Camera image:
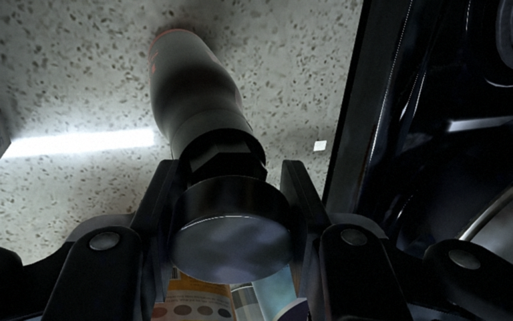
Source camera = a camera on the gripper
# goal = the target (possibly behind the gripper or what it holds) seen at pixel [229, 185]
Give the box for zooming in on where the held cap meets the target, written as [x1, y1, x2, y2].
[80, 81, 320, 321]
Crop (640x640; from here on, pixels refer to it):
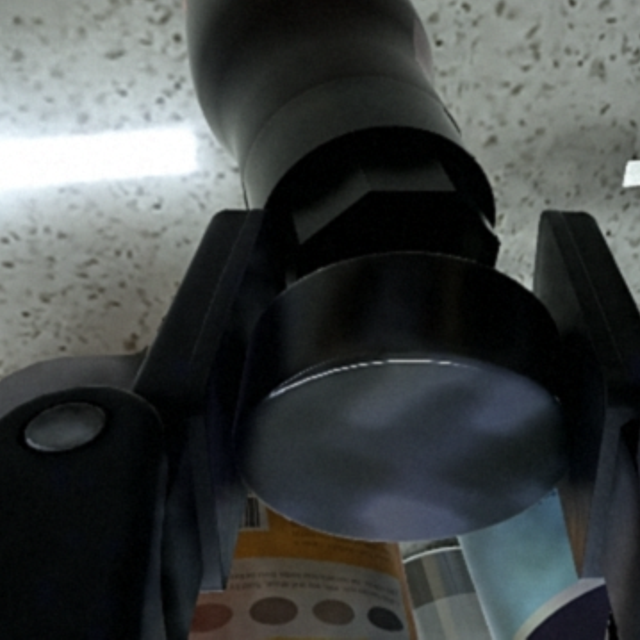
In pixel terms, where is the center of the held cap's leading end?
[407, 357]
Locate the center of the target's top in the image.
[398, 278]
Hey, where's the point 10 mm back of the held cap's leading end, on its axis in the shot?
[407, 440]
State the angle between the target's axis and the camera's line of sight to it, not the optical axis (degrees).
39
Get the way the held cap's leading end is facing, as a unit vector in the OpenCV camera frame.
[-0.06, -0.66, 0.75]
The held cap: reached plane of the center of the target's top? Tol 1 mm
no
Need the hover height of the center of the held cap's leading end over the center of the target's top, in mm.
17
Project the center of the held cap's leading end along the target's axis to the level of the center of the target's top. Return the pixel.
[373, 265]
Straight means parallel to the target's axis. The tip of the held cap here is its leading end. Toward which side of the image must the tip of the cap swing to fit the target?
Left
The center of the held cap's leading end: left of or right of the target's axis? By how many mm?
2 mm left
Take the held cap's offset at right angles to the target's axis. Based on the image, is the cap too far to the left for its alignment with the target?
Yes
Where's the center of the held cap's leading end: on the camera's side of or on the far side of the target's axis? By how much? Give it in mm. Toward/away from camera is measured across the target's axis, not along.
3 mm to the camera's side
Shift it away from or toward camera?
Away
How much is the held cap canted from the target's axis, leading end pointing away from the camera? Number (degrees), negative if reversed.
-5
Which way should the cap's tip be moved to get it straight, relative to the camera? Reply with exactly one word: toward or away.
away
